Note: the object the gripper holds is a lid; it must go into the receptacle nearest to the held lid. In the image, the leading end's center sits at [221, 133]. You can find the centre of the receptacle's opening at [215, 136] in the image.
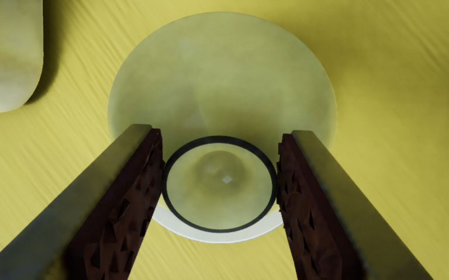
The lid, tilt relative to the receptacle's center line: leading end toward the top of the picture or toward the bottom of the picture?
up
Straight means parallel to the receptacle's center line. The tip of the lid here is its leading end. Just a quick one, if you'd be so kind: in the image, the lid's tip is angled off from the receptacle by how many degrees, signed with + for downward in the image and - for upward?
-27°
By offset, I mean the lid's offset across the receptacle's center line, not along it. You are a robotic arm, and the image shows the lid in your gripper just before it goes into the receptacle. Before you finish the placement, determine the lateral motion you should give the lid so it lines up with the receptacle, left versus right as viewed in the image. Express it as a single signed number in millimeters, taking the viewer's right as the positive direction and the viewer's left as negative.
-6 mm
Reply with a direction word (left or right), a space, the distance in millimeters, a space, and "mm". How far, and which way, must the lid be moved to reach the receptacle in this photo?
left 6 mm
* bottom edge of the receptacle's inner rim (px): [215, 239]
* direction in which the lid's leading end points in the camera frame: [0.01, -0.45, 0.90]
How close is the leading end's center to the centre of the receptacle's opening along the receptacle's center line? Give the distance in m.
Unclear when looking along the axis: roughly 0.016 to 0.029 m. A look from the side would help.
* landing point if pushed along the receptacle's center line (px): [230, 135]
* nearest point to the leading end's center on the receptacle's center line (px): [204, 135]
